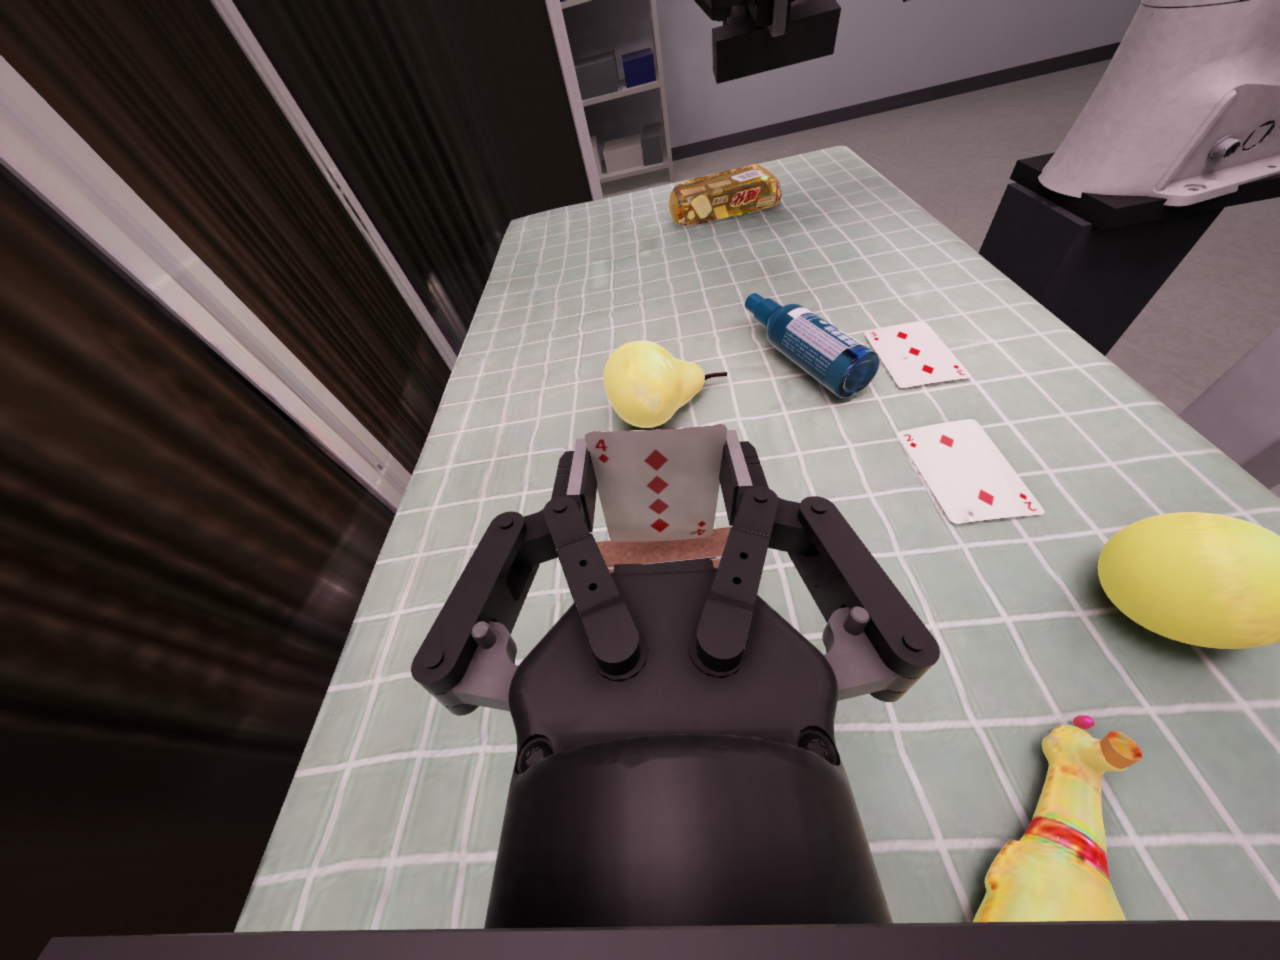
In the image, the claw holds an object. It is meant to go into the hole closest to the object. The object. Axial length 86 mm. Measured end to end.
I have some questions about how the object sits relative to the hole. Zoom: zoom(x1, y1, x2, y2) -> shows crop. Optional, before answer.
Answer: zoom(600, 400, 810, 610)
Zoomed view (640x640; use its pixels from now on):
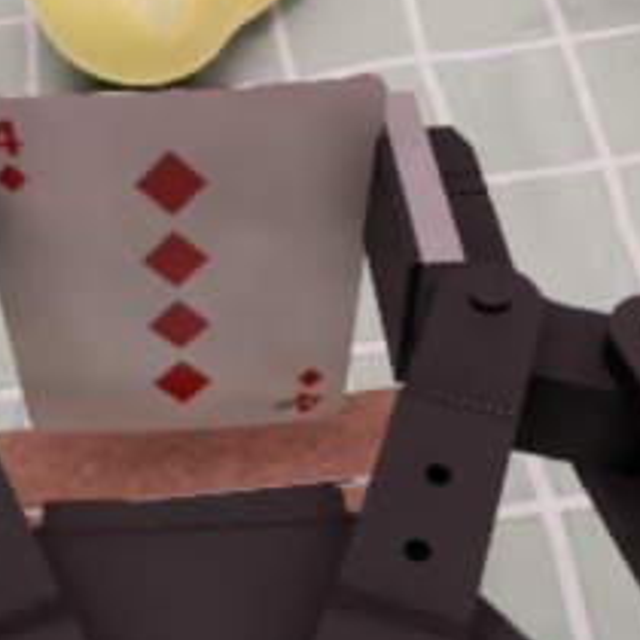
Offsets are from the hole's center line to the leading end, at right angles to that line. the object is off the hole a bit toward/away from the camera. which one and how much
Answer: away, 7.1 mm
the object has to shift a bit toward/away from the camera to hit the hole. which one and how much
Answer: toward, 7.1 mm
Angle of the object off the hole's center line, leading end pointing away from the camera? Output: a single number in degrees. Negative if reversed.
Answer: 2
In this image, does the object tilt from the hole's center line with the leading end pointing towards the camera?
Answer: No
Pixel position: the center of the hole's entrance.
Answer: (199, 502)
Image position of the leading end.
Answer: (186, 426)
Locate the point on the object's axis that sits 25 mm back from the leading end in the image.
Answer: (182, 350)
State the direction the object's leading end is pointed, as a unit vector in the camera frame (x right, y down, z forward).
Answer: [0.07, 0.61, 0.79]
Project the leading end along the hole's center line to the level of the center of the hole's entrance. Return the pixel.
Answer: (198, 467)
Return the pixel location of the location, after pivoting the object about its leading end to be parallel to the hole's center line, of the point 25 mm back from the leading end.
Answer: (165, 350)
